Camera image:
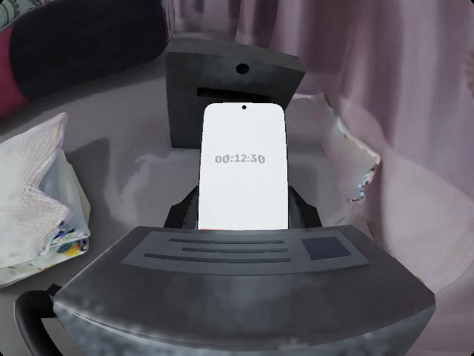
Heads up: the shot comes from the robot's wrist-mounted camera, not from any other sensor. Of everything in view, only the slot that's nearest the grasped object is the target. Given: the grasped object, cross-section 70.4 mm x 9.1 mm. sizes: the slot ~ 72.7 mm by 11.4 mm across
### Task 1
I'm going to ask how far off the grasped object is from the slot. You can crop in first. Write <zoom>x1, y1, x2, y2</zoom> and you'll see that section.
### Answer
<zoom>120, 50, 340, 270</zoom>
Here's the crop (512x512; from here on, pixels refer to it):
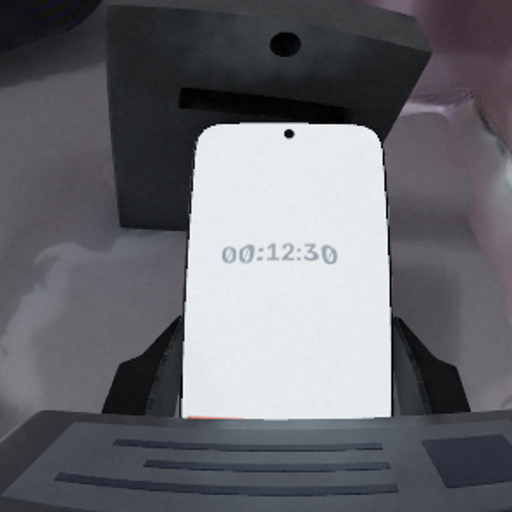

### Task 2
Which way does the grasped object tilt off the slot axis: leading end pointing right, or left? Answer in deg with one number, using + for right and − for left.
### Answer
4

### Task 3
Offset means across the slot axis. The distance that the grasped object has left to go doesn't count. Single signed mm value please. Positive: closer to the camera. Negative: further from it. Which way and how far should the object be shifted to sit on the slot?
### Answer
-3.4

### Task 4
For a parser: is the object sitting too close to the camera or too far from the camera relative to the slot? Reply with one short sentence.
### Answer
It is too close to the camera.

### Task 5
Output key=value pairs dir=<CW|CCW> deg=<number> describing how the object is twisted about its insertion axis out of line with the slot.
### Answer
dir=CCW deg=14

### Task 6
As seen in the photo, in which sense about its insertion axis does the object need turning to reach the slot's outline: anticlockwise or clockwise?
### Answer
clockwise

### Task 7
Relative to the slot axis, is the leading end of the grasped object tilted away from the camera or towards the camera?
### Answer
towards

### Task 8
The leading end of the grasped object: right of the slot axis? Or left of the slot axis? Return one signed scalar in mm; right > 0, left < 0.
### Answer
7.6
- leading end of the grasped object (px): (289, 126)
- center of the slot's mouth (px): (268, 106)
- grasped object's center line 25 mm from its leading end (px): (288, 185)
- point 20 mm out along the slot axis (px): (270, 140)
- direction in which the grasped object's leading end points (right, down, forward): [0.02, -0.98, 0.18]
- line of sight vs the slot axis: 41°
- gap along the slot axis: 16.4 mm
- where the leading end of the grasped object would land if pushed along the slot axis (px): (286, 99)
